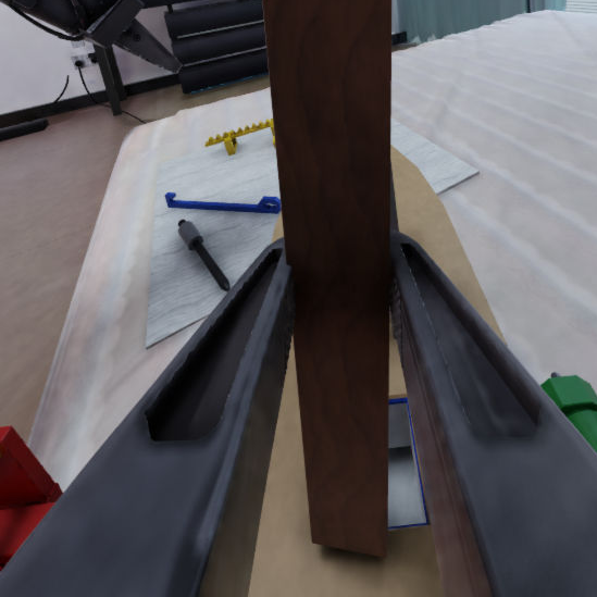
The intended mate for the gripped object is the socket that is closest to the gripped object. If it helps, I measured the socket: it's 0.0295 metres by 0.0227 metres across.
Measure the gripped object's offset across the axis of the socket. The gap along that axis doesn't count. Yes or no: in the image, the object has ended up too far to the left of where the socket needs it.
Yes
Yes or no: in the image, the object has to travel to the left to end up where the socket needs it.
No
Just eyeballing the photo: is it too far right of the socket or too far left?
It's too far left.
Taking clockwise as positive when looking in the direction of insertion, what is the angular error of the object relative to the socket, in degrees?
8°
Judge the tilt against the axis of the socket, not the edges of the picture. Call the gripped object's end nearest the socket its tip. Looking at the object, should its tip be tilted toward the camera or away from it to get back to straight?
toward
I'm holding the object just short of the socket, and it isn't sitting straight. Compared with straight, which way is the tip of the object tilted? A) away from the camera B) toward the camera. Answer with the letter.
A
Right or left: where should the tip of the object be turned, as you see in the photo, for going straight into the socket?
right
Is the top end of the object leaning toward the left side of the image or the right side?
Right side
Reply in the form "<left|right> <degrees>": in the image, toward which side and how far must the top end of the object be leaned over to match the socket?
left 5
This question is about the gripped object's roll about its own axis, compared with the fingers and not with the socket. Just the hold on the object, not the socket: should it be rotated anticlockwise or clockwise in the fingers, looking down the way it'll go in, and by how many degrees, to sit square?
Anticlockwise, 8°
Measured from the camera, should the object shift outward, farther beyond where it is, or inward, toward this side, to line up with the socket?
Outward
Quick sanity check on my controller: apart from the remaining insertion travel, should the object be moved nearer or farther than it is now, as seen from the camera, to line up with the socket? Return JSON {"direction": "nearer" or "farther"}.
{"direction": "farther"}
